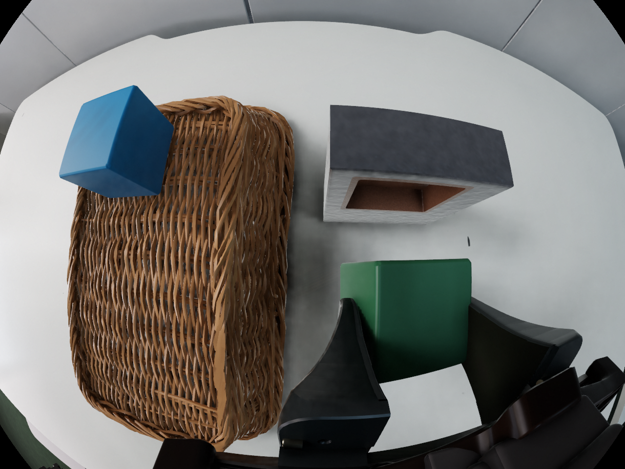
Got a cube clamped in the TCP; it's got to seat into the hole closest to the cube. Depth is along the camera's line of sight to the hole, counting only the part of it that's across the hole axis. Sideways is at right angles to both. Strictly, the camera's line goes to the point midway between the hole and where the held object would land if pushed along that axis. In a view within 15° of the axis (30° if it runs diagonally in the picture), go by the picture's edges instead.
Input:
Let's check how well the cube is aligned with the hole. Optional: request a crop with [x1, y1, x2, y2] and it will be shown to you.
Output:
[230, 120, 530, 420]
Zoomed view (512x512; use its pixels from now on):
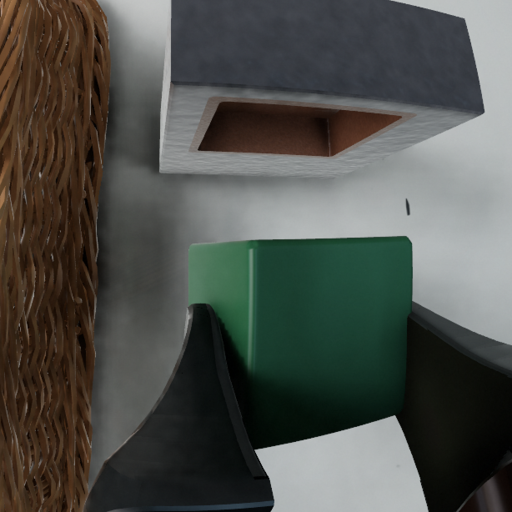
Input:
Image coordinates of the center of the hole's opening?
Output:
(289, 134)
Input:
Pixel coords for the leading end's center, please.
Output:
(292, 240)
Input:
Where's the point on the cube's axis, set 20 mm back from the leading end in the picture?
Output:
(292, 310)
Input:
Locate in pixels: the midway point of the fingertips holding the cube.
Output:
(292, 325)
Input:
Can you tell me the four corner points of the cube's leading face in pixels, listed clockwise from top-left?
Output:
(187, 243), (249, 239), (414, 235), (317, 241)
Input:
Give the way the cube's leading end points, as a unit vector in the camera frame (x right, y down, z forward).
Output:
[0.00, -0.99, 0.13]
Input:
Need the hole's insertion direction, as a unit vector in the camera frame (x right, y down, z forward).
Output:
[0.03, -0.99, 0.13]
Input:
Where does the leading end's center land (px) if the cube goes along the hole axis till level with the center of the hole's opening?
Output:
(290, 130)
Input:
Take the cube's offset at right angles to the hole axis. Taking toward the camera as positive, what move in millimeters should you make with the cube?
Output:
-5.2 mm
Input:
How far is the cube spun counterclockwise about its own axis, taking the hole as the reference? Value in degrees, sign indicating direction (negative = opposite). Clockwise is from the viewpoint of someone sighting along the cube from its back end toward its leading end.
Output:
-11
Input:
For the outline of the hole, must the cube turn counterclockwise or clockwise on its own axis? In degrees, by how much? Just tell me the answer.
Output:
11° counterclockwise
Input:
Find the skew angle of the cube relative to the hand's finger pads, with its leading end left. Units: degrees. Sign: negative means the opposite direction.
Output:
0
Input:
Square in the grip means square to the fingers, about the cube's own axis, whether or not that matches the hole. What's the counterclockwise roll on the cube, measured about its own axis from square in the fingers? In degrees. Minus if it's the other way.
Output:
-9
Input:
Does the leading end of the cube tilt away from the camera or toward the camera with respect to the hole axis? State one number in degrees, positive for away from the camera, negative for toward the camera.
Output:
-1
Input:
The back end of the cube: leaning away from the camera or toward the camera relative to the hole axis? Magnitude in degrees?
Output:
1° away
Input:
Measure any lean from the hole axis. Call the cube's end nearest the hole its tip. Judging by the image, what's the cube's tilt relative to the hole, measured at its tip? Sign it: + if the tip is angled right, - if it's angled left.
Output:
-2°
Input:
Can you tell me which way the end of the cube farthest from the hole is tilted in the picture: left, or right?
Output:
Right
